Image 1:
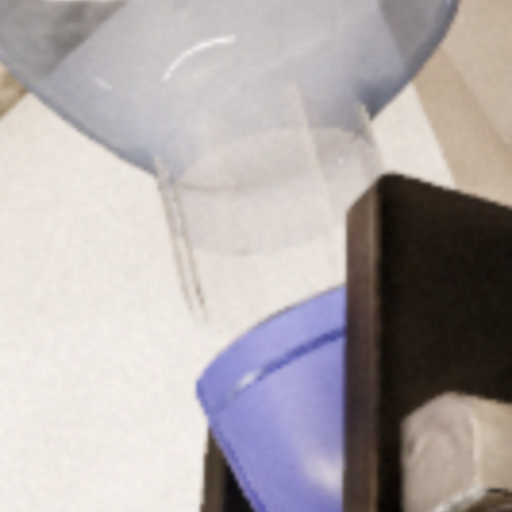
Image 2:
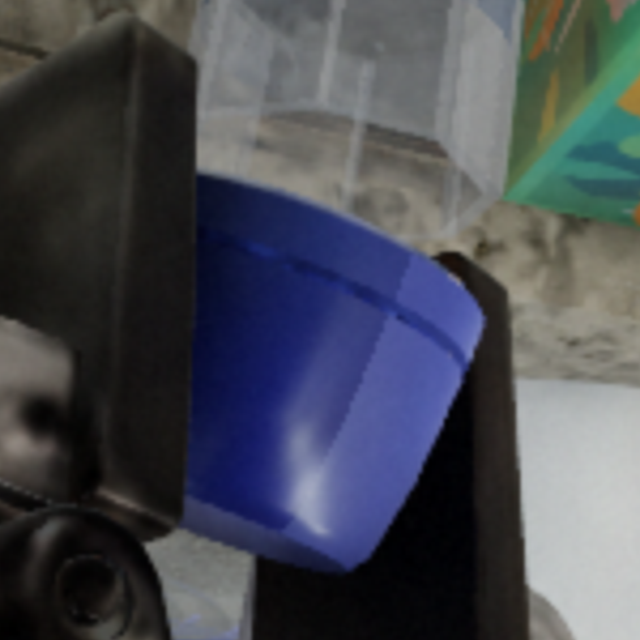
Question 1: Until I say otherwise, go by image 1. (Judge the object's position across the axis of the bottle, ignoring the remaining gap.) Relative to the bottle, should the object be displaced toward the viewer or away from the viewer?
Toward the viewer
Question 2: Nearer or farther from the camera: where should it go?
nearer
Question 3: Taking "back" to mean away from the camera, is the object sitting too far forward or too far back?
too far back
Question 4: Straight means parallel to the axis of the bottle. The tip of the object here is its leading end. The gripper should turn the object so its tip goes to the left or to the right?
So the tip goes to the right.
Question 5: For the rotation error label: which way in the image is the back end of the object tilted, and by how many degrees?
Right, 8°
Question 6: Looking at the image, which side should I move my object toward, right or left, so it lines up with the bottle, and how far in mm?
Left, 2 mm
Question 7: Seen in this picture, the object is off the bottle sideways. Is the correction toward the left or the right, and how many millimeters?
Toward the left, 2 mm
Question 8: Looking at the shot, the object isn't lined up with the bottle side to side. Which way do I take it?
Left
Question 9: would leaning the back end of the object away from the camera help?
no
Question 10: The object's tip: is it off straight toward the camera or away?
Toward, by 9°.
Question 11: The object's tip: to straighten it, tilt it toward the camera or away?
Away, by 9°.
